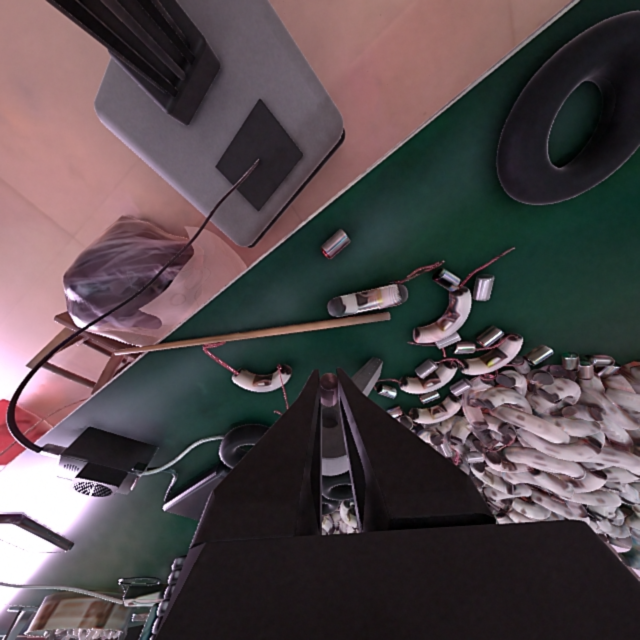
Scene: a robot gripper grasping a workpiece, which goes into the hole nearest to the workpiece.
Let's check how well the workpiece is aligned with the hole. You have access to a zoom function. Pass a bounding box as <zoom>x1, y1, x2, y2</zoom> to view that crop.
<zoom>280, 340, 390, 450</zoom>
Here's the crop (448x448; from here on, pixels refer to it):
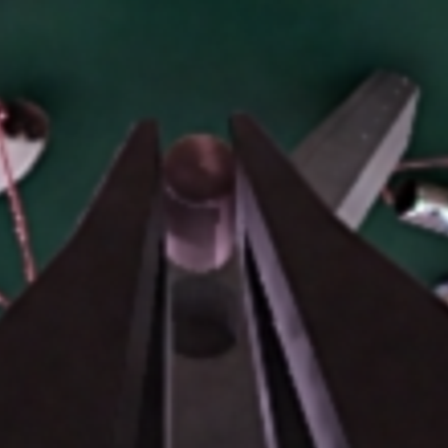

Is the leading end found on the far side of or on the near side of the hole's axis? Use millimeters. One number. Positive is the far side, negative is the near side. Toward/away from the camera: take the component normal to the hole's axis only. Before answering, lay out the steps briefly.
Leading end at [198, 237], hole at [198, 315]
Gap along the axis ≈ 26.2 mm
Pushed straight in, it lands at [194, 343]
Its miss has a component of 28.3 px to the near side
Scale that way ≈ 5.53 px/mm
Offset = 28.3 / 5.53 = 5.1 mm
Final answer: -5.1

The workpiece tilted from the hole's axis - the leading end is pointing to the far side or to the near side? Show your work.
If it were straight, the workpiece would be seen about 39° from end-on
It's seen about 29° from end-on
Its tail end leans 39 - 29 = 10° to the near side, so its leading end points to the far side
Final answer: far side
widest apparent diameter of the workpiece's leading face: 73 px
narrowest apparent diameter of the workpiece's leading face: 68 px
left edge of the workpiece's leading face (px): [161, 234]
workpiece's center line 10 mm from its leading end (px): [199, 200]
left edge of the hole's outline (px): [153, 312]
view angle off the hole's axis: 34°
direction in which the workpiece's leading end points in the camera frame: [0.00, 0.77, 0.64]
